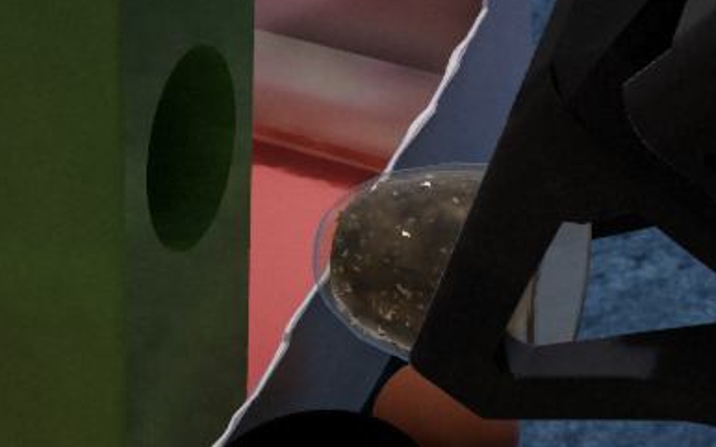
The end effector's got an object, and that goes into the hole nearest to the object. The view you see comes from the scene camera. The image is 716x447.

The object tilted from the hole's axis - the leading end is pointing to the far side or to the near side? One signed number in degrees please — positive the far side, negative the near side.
1
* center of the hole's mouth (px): [193, 148]
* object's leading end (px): [327, 248]
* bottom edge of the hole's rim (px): [176, 253]
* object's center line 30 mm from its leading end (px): [530, 278]
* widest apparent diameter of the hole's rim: 210 px
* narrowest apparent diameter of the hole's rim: 84 px
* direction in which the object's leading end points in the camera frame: [-0.93, -0.13, 0.35]
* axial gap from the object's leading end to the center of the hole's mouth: 22.7 mm
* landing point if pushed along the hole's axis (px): [182, 224]
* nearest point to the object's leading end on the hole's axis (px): [338, 170]
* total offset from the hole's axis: 11.2 mm
